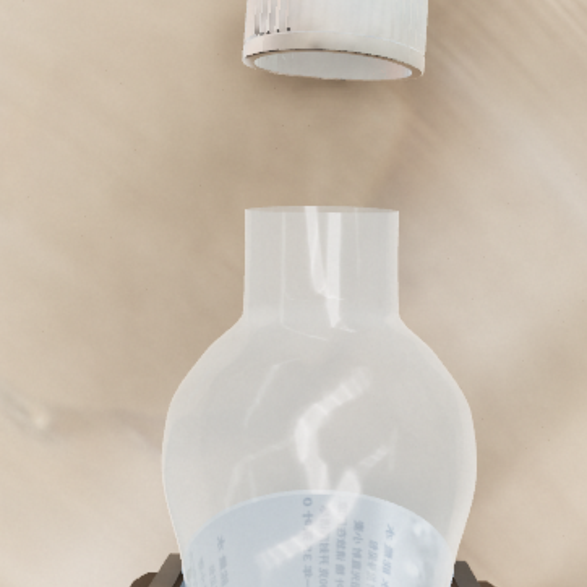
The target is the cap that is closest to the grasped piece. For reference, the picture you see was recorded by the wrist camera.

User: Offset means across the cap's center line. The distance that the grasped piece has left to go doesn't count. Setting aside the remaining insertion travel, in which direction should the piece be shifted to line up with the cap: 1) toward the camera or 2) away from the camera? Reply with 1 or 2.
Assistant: 2
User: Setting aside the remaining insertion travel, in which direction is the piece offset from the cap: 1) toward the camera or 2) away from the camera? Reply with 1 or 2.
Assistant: 1
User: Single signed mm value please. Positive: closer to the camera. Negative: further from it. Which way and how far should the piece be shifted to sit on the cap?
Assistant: -9
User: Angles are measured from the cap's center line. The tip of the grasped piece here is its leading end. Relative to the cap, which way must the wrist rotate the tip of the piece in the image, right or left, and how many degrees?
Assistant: Right, 3 degrees
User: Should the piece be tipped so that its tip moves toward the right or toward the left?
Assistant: Its tip should move toward the right.
